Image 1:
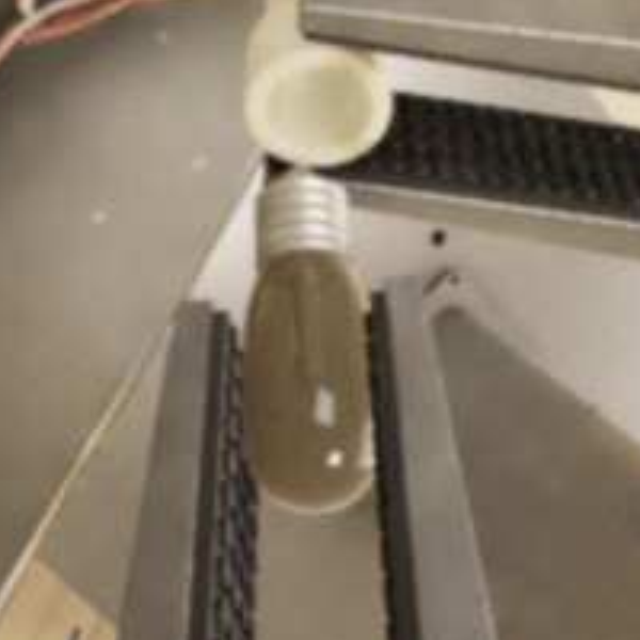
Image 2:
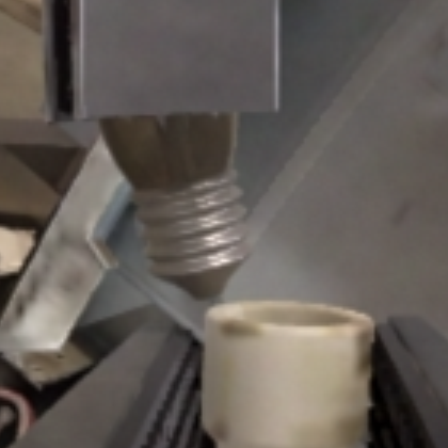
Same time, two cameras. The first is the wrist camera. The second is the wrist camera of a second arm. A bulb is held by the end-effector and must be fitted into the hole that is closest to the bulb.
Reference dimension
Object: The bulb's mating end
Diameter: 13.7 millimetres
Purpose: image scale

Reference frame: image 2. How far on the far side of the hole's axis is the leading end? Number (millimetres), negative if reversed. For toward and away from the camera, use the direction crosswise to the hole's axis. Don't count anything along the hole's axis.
1.1

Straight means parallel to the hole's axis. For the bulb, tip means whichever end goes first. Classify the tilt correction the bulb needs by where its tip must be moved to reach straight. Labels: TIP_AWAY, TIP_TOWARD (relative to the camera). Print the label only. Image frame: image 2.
TIP_TOWARD

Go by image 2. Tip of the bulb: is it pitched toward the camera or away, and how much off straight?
Away, 5°

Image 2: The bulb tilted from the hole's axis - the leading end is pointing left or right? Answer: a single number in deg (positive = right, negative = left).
15
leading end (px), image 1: (299, 172)
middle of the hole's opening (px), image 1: (317, 112)
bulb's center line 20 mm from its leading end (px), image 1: (306, 300)
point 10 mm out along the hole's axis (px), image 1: (318, 158)
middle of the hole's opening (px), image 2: (290, 313)
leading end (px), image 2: (209, 296)
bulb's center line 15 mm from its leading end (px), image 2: (183, 184)
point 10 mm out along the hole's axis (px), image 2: (295, 236)
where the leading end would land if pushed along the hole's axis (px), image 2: (208, 308)
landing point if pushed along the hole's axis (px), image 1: (299, 165)
